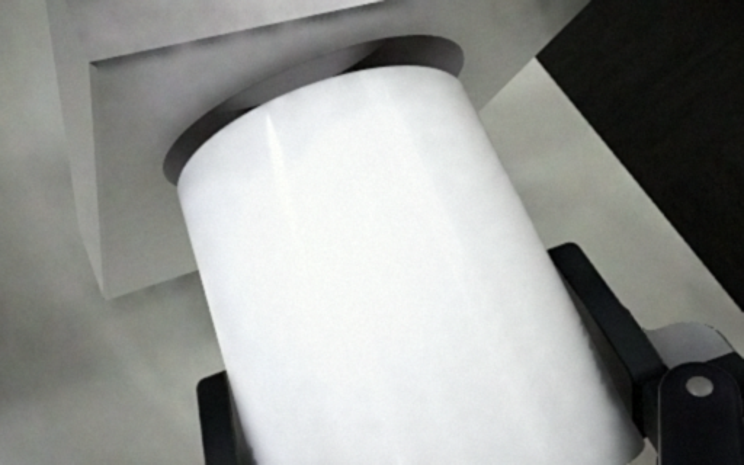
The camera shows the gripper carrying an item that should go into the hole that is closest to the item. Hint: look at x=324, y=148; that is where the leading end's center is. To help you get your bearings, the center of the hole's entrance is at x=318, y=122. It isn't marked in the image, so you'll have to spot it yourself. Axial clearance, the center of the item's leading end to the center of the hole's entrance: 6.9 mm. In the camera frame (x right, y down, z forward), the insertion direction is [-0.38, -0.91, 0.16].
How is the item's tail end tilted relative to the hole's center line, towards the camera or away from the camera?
Towards

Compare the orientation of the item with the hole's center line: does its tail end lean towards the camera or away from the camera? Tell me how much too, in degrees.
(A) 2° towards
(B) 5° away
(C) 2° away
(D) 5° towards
D
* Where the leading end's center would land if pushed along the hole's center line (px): x=312, y=120
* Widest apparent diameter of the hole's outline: 322 px
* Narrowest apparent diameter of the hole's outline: 103 px

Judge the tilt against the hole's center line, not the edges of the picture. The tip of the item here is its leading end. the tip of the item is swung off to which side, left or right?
right

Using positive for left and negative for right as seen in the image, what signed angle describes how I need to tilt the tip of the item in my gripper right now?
2°
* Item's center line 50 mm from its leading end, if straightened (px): x=414, y=363
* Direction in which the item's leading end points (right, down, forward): [-0.35, -0.90, 0.25]
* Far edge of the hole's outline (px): x=333, y=160
